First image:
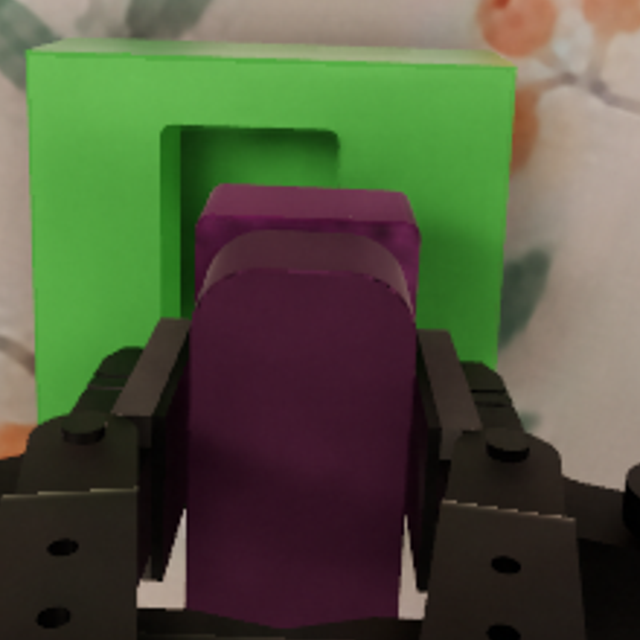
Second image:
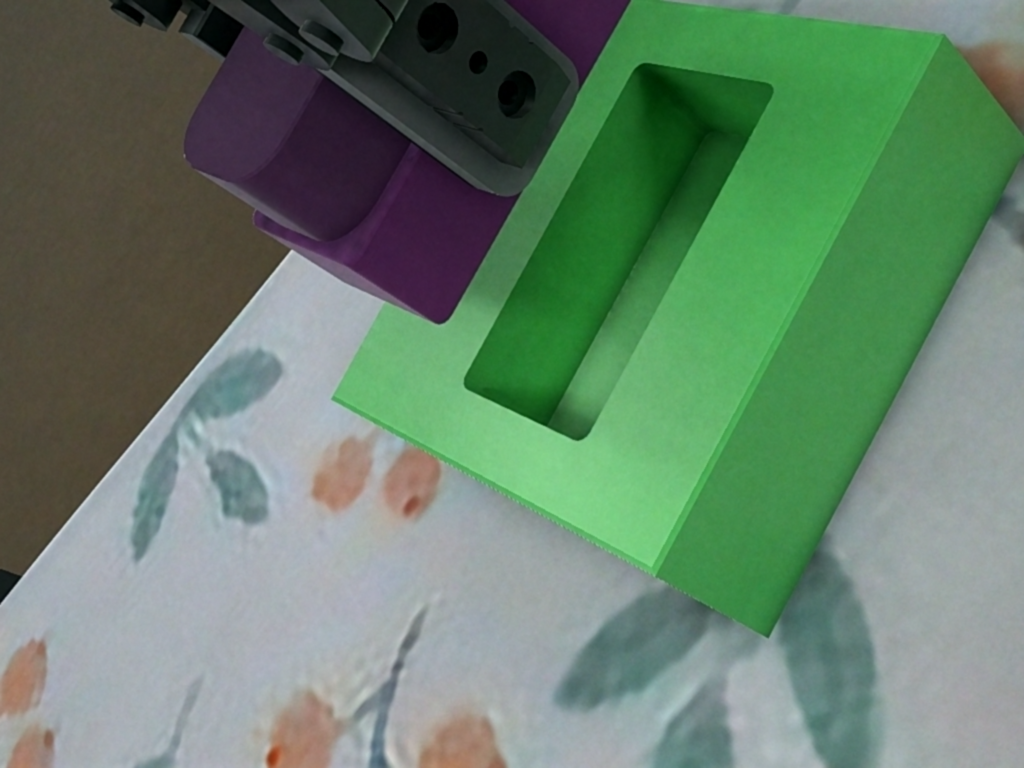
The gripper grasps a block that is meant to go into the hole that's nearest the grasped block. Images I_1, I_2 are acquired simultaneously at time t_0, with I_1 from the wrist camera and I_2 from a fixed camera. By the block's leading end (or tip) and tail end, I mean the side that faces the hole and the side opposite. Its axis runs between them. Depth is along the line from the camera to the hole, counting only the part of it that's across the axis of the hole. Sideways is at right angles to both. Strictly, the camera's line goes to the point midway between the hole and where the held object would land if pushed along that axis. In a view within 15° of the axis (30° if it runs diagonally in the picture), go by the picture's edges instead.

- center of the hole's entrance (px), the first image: (247, 296)
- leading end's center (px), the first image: (302, 373)
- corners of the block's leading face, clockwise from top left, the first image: (211, 182), (410, 190), (387, 549), (203, 542)
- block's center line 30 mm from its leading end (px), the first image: (298, 465)
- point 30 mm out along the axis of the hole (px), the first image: (229, 359)
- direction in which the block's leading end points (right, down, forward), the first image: [-0.01, -0.21, 0.98]
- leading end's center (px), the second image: (488, 130)
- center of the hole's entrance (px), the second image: (612, 241)
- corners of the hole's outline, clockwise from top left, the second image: (638, 61), (778, 84), (583, 444), (459, 386)
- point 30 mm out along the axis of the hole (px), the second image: (495, 148)
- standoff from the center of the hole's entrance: 24 mm
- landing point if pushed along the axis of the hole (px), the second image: (580, 204)
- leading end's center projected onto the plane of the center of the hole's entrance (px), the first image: (308, 321)
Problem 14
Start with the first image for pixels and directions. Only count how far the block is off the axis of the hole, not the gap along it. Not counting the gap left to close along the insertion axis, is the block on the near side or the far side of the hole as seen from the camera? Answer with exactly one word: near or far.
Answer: far
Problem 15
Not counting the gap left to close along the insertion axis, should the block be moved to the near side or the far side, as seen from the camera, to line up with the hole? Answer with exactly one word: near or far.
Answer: near
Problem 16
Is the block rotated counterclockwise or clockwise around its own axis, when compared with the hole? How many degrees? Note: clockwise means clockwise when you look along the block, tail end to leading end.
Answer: clockwise, 1 degree
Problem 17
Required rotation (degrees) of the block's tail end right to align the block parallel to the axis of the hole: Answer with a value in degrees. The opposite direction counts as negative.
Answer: -1
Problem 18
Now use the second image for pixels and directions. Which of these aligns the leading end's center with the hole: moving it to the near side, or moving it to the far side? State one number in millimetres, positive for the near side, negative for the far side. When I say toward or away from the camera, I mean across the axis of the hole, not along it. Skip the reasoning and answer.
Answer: 12
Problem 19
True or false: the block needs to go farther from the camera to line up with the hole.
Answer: False
